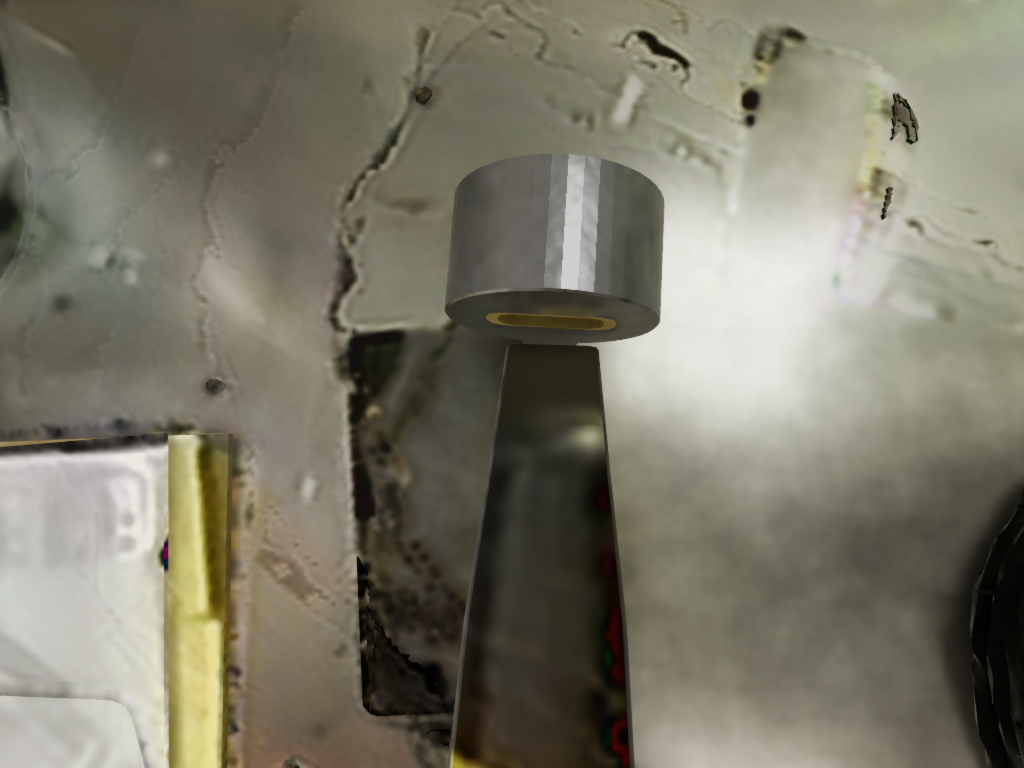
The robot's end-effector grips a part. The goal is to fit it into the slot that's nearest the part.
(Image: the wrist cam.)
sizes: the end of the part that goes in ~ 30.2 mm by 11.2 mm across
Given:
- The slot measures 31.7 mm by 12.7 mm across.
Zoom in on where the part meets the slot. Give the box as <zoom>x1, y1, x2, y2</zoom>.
<zoom>240, 200, 780, 740</zoom>
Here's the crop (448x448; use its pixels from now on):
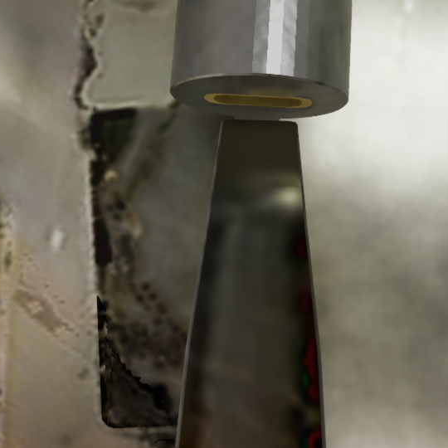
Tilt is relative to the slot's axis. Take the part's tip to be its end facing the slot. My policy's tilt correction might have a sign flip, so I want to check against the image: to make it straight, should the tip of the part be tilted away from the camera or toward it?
The tip should be tilted toward the camera.
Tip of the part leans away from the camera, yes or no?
Yes
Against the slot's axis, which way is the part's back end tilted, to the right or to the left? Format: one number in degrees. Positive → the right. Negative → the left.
2
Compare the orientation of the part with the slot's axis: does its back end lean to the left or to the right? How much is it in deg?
Right, 2°
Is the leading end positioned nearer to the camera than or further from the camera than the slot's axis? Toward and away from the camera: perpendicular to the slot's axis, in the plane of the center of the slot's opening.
Further
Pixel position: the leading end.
[259, 124]
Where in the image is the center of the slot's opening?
[257, 101]
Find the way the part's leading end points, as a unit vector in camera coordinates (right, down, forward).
[0.05, -0.96, 0.27]
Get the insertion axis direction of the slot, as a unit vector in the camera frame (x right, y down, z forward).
[0.07, -0.99, 0.12]
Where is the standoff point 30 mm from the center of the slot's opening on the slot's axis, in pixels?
[252, 184]
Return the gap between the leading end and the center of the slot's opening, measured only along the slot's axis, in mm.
8 mm
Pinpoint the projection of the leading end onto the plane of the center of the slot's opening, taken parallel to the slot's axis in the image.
[260, 103]
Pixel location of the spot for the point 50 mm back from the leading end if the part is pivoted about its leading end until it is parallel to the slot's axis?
[250, 264]
